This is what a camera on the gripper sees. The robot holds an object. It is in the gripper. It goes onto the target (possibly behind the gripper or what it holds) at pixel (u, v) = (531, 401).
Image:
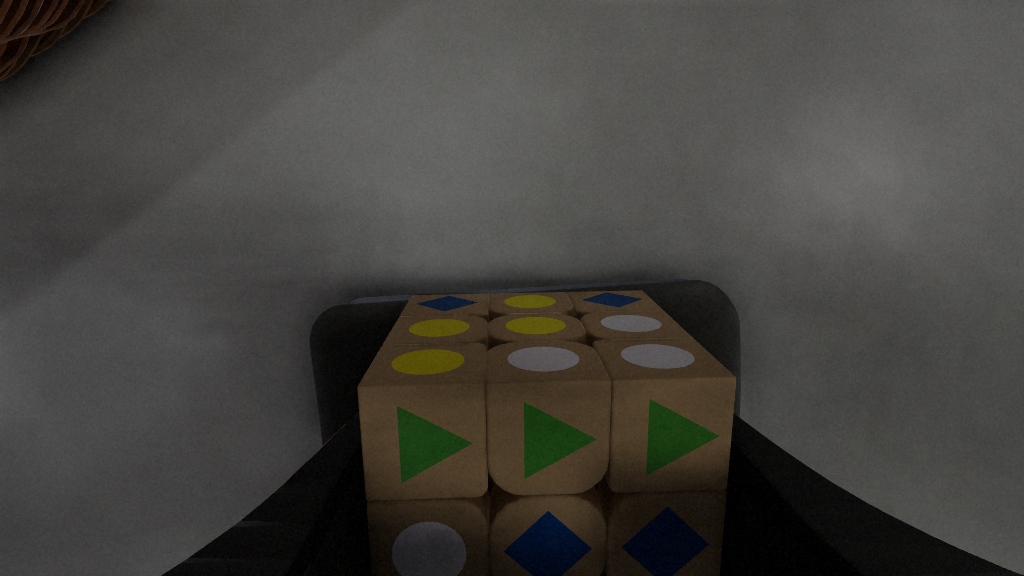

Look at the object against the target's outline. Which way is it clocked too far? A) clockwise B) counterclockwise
A
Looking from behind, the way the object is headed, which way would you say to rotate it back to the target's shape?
Counterclockwise.
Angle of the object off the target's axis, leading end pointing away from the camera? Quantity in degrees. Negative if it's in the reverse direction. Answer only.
-5
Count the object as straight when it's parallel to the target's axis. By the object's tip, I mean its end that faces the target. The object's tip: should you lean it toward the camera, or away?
away
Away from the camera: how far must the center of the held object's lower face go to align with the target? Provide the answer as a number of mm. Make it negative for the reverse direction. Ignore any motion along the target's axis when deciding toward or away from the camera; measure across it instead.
2.4
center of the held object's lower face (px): (528, 400)
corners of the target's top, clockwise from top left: (309, 320), (738, 290), (740, 476), (332, 507)
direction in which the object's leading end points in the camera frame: [-0.03, -0.23, 0.97]
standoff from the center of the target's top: 5.6 mm
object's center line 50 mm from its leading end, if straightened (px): (544, 503)
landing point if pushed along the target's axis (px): (527, 392)
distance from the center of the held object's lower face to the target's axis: 2.5 mm
